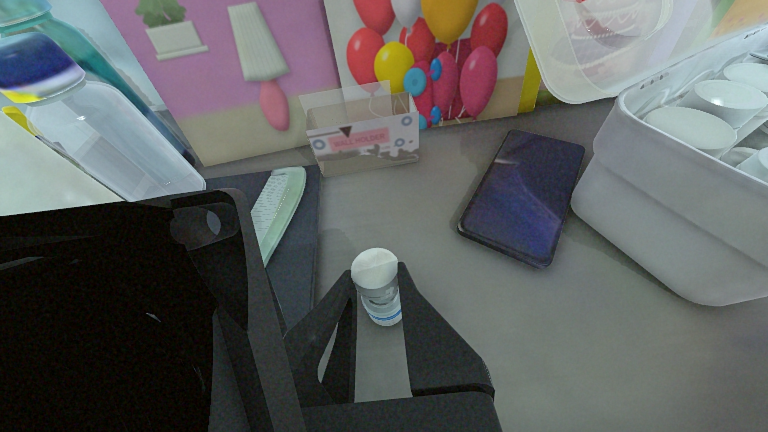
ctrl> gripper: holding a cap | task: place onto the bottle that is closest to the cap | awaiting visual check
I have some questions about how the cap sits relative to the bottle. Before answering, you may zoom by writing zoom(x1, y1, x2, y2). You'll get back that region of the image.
zoom(340, 230, 440, 330)
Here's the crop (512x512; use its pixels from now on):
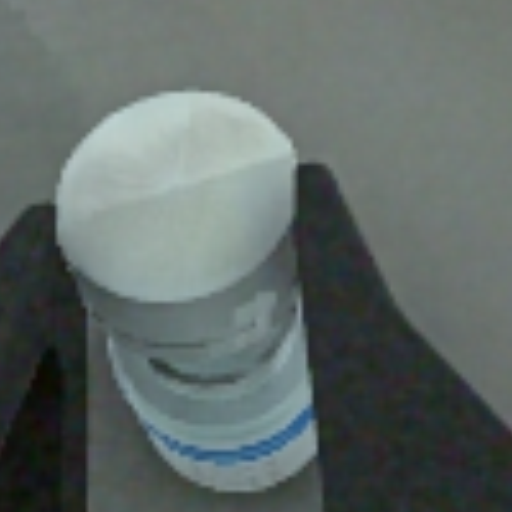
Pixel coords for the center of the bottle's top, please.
(210, 300)
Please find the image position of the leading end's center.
(194, 247)
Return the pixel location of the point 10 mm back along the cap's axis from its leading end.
(178, 198)
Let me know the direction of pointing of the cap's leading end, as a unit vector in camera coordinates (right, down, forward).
[0.15, 0.70, 0.70]
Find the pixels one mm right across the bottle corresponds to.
8.1
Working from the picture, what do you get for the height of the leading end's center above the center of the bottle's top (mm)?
17
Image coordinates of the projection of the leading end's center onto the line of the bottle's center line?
(193, 249)
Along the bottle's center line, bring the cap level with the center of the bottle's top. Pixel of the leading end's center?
(210, 298)
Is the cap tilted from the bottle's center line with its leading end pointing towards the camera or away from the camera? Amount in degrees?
10° towards
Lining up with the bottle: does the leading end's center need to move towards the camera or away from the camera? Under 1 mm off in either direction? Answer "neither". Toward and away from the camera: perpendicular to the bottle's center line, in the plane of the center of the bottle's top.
neither
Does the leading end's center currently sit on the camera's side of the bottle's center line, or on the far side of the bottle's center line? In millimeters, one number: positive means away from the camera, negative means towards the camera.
0
